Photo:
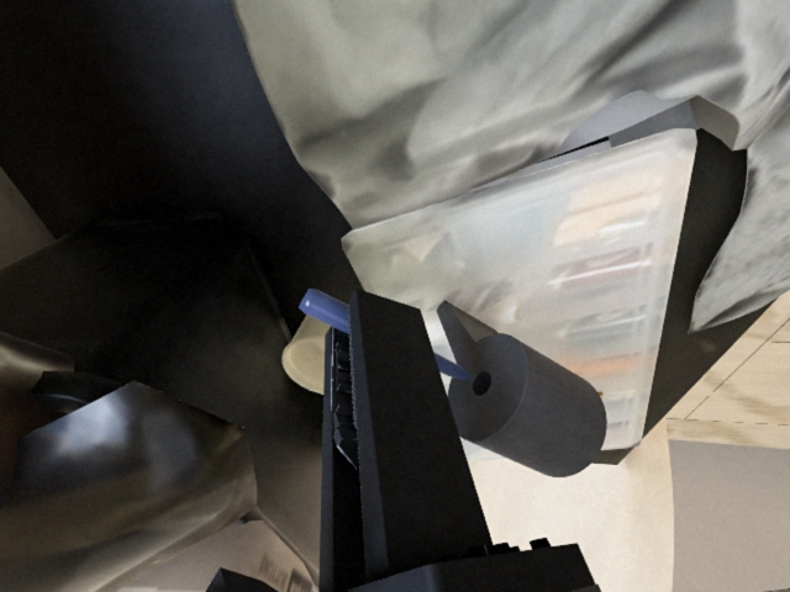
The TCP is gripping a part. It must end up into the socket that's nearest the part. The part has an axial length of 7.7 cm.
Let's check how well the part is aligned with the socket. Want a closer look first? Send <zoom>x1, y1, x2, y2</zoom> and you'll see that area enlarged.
<zoom>410, 300, 540, 430</zoom>
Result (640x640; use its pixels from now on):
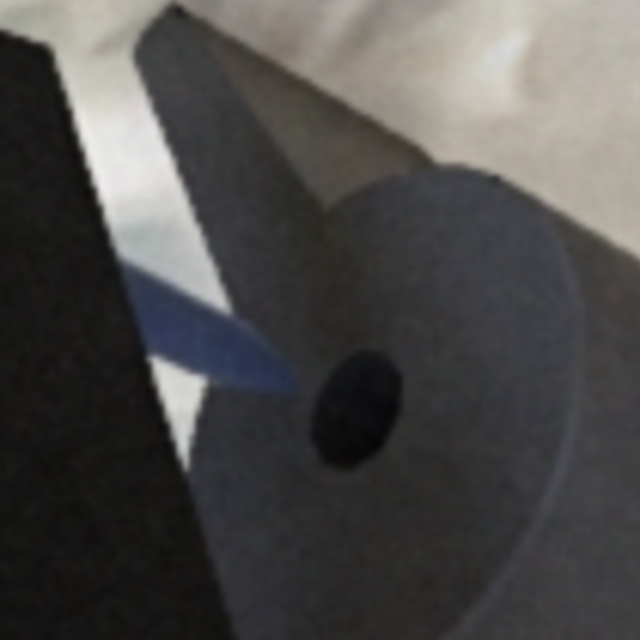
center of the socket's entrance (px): [355, 408]
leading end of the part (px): [294, 384]
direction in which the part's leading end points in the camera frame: [0.85, 0.45, 0.27]
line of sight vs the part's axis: 56.2°
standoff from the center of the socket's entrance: 8 mm
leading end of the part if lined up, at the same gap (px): [287, 374]
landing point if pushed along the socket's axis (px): [362, 419]
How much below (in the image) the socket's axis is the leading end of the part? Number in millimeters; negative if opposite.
1
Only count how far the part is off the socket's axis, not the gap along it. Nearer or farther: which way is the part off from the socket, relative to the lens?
Nearer
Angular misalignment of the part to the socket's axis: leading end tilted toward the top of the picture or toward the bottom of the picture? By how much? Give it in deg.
1.2° up
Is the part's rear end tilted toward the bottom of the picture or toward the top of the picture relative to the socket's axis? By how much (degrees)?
1.2° down
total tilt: 1.6°
